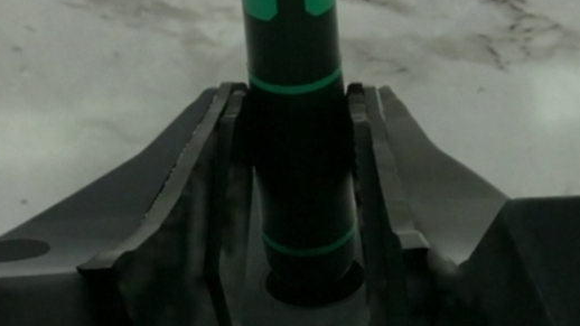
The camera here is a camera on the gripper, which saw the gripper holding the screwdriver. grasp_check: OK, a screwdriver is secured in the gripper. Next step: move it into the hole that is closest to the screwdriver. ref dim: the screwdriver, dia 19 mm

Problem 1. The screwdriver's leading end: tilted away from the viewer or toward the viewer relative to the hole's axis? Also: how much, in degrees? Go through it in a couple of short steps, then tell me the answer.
If it were straight, the screwdriver would be seen about 60° from end-on
It's seen about 43° from end-on
Its rear end leans 60 - 43 = 17° toward the viewer, so its leading end points away from the viewer
So: 17° away
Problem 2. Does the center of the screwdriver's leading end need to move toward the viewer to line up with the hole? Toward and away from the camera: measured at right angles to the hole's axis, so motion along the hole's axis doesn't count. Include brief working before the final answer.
Leading end at (312, 261), hole at (315, 278)
Gap along the axis ≈ 2.2 mm
Pushed straight in, it lands at (312, 270)
Its miss has a component of 8.0 px away from the viewer
Scale that way ≈ 2.55 px/mm
Offset = 8.0 / 2.55 = 3.1 mm
So: Yes
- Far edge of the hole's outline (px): (312, 253)
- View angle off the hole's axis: 59°
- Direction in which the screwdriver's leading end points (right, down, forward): [0.03, 0.82, 0.57]
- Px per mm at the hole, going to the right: 5.0
